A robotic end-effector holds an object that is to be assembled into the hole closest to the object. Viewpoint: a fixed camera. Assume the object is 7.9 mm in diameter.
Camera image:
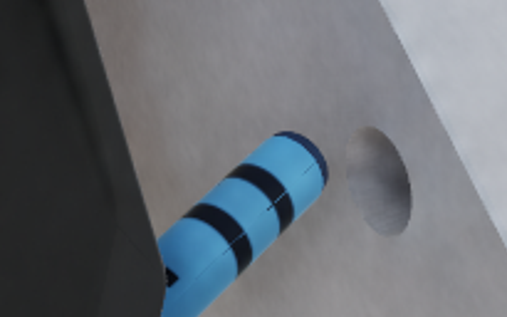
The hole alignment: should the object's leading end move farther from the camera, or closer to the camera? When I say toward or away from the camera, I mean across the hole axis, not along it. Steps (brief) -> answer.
Leading end at [299, 160], hole at [377, 182]
Gap along the axis ≈ 6.2 mm
Pushed straight in, it lands at [351, 144]
Its miss has a component of 14.4 px farther from the camera
Scale that way ≈ 5.11 px/mm
Offset = 14.4 / 5.11 = 2.8 mm
So: closer
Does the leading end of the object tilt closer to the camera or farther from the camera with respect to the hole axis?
farther
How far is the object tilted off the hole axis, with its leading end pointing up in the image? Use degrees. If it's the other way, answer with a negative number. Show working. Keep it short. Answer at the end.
Leading end at [299, 160]
20 mm back along its center line: [180, 274]
If it were straight, that would be at [123, 216]
The difference has a component of 72.1 px down in the image
At about 10.64 px/mm, that's 72.1 / 10.64 = 6.8 mm
Its tail end leans asin(6.8 / 20) = 20° that way, so its leading end points up in the image
So: 20
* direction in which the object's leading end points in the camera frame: [0.60, -0.61, 0.51]
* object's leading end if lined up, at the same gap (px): [326, 199]
